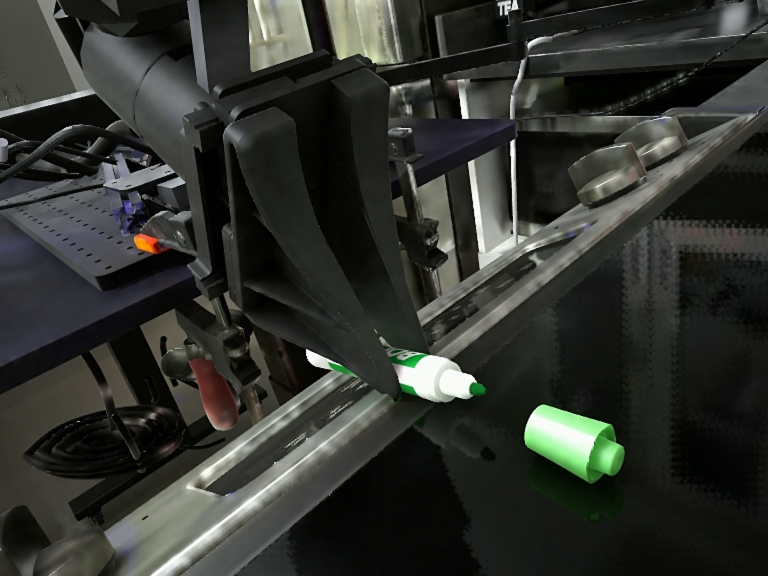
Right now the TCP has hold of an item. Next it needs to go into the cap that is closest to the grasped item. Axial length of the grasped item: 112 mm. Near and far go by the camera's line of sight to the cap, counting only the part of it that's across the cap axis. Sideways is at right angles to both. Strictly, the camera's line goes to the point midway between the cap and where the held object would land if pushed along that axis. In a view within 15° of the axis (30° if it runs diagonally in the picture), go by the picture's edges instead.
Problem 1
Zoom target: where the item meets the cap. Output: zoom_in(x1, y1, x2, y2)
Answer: zoom_in(410, 330, 570, 490)
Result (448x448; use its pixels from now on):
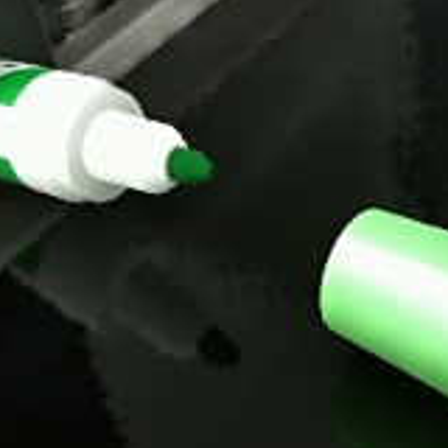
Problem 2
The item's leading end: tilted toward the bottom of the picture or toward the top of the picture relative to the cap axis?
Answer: Up
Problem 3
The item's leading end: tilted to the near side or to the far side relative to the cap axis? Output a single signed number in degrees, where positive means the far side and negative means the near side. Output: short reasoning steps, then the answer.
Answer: Leading end at (212, 172)
30 mm back along its center line: (53, 131)
If it were straight, that would be at (40, 101)
The difference has a component of 20.4 px to the far side
At about 4.3 px/mm, that's 20.4 / 4.3 = 4.7 mm
Its tail end leans asin(4.7 / 30) = 9° that way, so its leading end points to the near side
So: -9
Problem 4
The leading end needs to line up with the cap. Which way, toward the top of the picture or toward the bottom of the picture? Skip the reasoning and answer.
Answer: Down
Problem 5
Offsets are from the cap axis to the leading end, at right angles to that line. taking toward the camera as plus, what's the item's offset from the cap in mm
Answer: +6.3 mm
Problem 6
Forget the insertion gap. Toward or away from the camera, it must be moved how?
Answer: Away from the camera
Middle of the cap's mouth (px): (356, 270)
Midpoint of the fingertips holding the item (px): (14, 143)
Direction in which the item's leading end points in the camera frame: [0.61, 0.05, -0.79]
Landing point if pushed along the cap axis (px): (346, 228)
